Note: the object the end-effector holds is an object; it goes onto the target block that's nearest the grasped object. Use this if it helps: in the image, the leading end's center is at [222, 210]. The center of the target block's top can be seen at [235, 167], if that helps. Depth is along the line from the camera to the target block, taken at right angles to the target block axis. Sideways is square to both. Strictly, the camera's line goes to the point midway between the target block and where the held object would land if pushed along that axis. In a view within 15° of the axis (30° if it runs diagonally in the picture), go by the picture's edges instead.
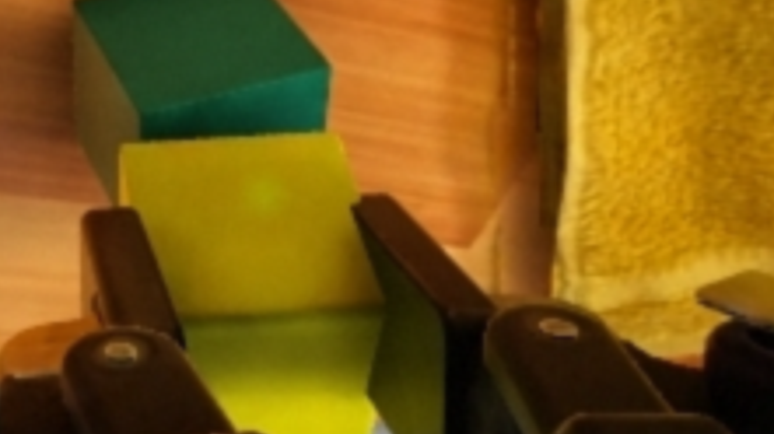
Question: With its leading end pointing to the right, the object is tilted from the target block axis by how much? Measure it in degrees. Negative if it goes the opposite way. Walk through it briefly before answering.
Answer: Leading end at [222, 210]
20 mm back along its center line: [250, 328]
If it were straight, that would be at [289, 318]
The difference has a component of 38.3 px to the left
At about 7.85 px/mm, that's 38.3 / 7.85 = 4.9 mm
Its rear end leans asin(4.9 / 20) = 14° that way, so its leading end points to the right
Answer: 14
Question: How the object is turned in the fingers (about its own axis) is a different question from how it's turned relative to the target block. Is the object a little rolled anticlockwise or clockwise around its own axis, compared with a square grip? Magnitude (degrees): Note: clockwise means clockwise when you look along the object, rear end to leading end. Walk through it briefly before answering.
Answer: Across its leading end, its midline runs from [118, 217] to [326, 204]
Square in the fingers, that would run from [118, 215] to [325, 206]
So it's rolled about 2° anticlockwise
Answer: 2 degrees anticlockwise
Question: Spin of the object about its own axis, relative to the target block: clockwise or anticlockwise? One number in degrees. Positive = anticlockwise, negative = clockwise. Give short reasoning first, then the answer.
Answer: Across its leading end, its midline runs from [118, 217] to [326, 204]
Matched to the target block, that would run from [118, 217] to [326, 204]
So it's rolled about 0°
Answer: 0
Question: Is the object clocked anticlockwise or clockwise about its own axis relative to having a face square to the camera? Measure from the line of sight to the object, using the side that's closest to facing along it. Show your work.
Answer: Across its leading end, its midline runs from [118, 217] to [326, 204]
Square to the camera, that would run from [120, 232] to [326, 189]
So it's rolled about 12° clockwise
Answer: clockwise
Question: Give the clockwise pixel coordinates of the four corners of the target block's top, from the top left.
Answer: [140, 113], [335, 64], [318, 214], [139, 264]
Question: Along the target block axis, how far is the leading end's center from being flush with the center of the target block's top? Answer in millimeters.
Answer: 6.2 mm
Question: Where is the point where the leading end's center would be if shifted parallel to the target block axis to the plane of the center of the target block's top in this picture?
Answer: [204, 181]
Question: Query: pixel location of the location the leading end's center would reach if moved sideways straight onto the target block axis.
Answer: [254, 196]
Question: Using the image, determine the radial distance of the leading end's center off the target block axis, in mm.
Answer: 4.9
